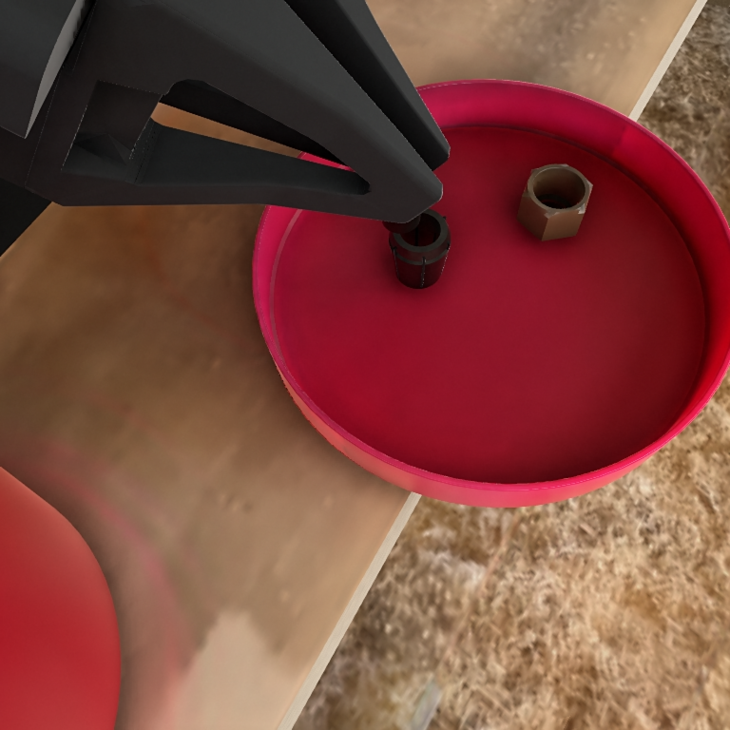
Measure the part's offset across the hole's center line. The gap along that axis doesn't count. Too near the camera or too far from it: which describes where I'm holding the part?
Too far from it.
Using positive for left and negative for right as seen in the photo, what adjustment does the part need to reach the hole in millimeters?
-4.8 mm
